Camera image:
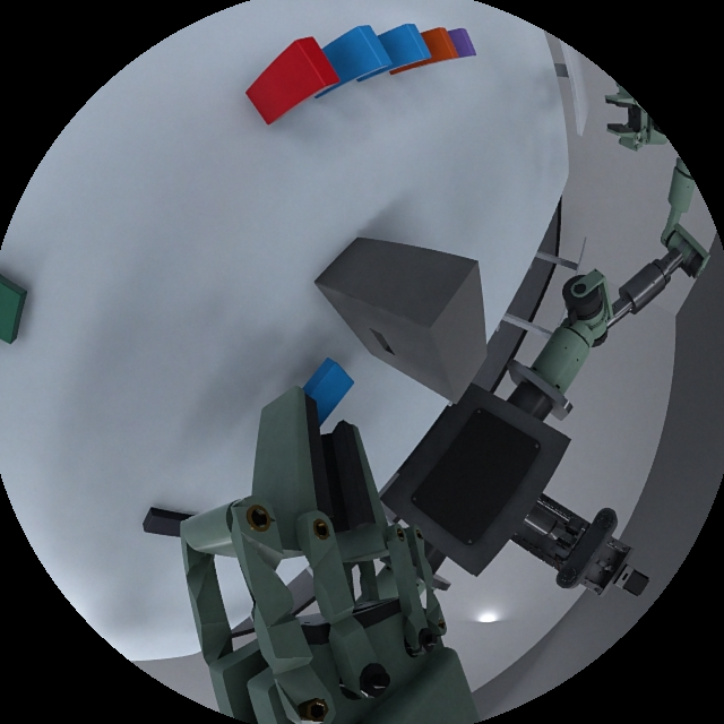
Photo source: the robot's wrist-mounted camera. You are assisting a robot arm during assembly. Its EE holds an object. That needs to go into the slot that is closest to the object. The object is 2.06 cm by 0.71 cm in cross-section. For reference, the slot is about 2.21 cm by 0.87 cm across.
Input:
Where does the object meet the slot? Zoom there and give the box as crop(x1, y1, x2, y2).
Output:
crop(250, 210, 430, 390)
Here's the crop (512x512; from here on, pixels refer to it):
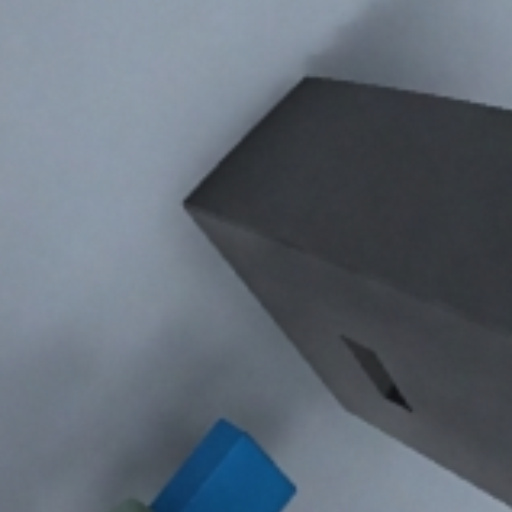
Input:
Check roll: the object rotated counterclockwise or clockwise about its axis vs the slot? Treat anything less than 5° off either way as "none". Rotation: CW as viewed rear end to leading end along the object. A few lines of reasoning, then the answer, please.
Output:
Across its leading end, its midline runs from (248, 445) to (275, 462)
Matched to the slot, that would run from (248, 446) to (275, 462)
So it's rolled about 1° clockwise
Final answer: none
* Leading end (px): (261, 454)
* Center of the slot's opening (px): (378, 375)
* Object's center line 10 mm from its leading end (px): (225, 500)
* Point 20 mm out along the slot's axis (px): (311, 459)
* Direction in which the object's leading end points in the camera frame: [0.60, -0.77, 0.21]
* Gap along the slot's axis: 25.3 mm
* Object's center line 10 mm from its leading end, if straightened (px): (225, 500)
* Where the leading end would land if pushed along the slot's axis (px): (352, 341)
